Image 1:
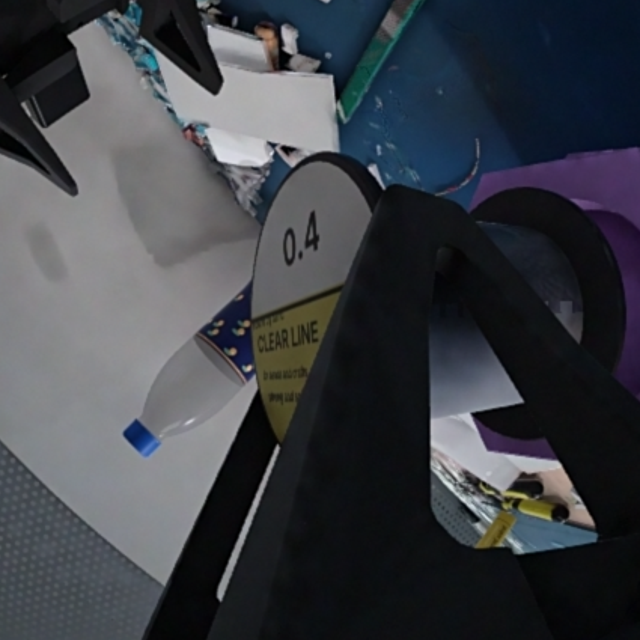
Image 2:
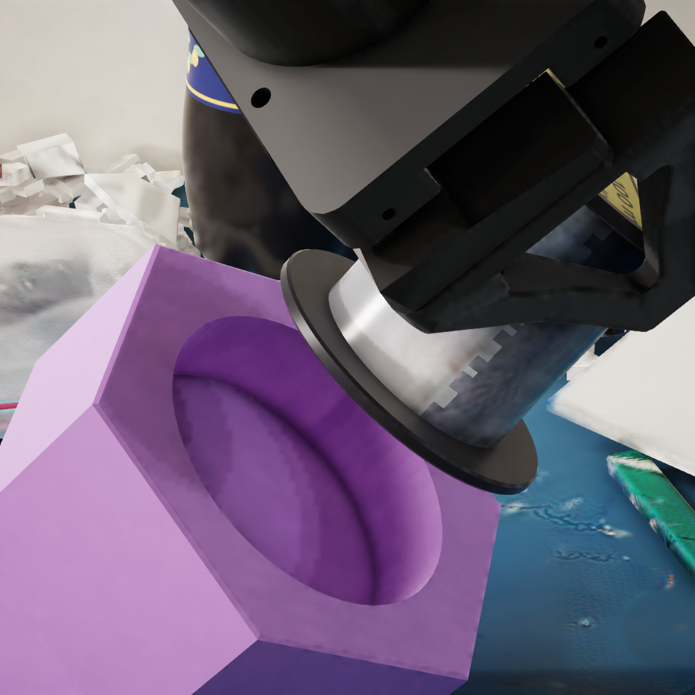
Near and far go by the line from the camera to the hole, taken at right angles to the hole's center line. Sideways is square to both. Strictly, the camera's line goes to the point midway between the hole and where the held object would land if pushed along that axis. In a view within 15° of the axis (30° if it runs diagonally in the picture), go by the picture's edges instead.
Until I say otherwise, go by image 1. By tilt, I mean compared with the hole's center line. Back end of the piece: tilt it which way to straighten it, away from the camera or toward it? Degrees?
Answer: Toward the camera, 15°
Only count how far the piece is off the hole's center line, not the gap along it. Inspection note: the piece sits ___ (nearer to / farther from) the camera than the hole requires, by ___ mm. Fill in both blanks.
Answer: Nearer to, 0.9 mm
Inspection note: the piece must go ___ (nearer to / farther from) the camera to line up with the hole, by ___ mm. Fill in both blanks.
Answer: Farther from, 0.9 mm
